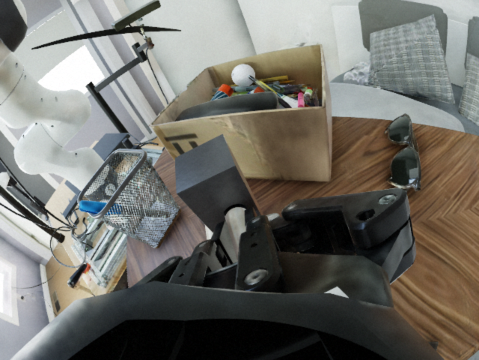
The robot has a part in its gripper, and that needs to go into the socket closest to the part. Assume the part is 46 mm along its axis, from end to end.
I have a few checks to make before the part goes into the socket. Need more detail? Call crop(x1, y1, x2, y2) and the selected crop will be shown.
crop(190, 170, 290, 270)
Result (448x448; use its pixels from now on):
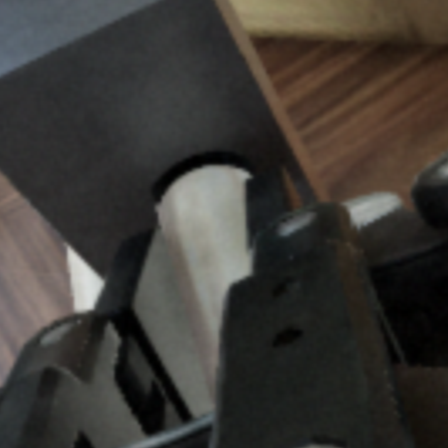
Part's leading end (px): (206, 198)
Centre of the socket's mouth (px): (203, 187)
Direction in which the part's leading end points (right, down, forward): [-0.25, -0.58, 0.77]
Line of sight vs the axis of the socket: 52.1 degrees
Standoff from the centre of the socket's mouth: 3.2 mm
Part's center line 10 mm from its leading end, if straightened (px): (221, 245)
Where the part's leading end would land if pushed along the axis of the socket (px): (201, 185)

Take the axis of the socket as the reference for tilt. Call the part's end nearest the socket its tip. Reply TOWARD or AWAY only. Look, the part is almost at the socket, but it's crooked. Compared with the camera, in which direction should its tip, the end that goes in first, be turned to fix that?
TOWARD
